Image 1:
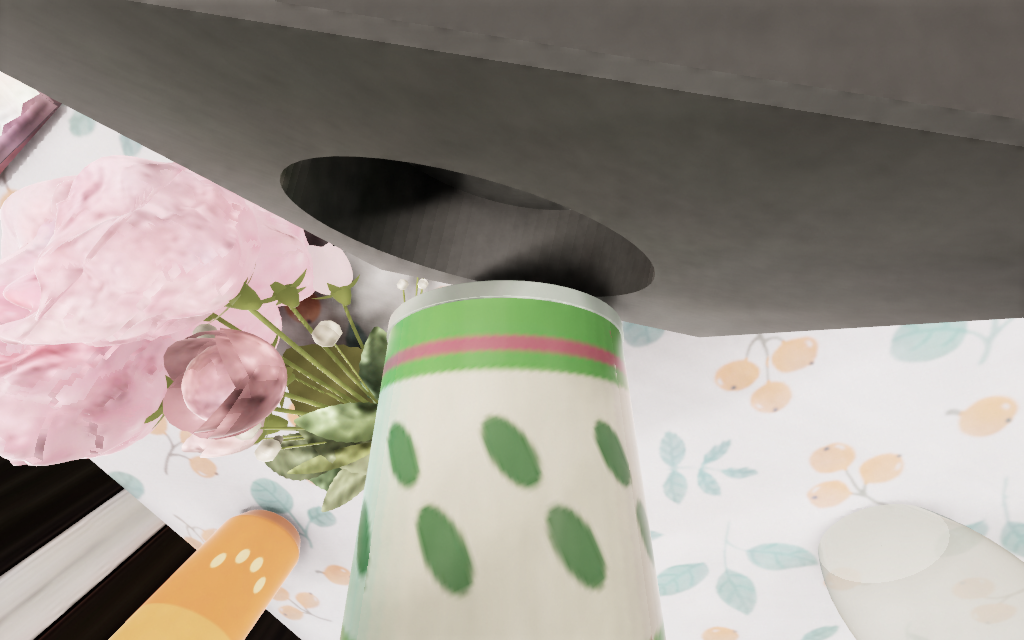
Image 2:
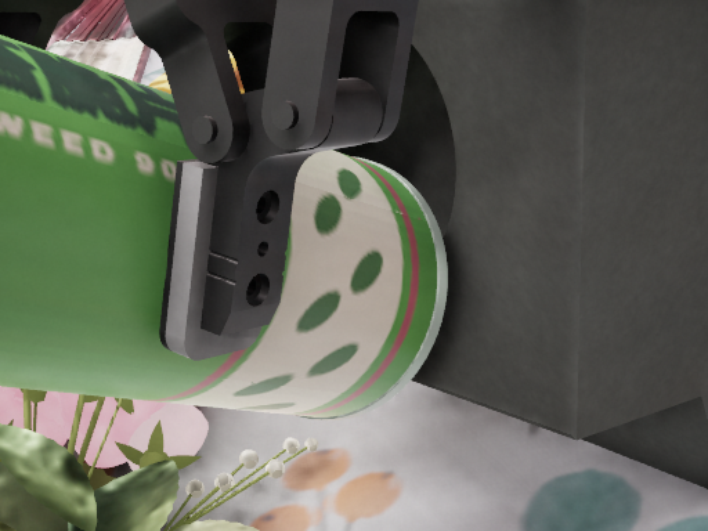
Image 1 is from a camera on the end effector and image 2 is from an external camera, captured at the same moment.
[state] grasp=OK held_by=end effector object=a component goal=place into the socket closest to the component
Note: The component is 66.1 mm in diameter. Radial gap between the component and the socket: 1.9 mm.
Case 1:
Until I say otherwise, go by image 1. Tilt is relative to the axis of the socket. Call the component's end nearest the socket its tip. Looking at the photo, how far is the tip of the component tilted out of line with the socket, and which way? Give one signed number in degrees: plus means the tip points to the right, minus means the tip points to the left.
-10°
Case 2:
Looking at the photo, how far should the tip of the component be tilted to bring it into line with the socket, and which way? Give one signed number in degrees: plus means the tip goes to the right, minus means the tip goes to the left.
10°
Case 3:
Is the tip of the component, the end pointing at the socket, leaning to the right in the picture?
No
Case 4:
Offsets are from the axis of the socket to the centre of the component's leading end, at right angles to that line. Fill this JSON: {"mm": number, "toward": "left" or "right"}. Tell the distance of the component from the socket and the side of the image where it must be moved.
{"mm": 11.6, "toward": "left"}
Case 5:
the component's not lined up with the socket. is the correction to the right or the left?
to the left
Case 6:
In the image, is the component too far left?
No
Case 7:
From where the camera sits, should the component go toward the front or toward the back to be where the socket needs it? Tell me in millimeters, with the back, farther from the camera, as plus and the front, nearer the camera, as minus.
-30.2 mm
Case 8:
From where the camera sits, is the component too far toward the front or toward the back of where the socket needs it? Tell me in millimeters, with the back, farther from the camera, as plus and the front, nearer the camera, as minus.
+30.2 mm
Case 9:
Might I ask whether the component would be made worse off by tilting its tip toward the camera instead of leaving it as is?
No
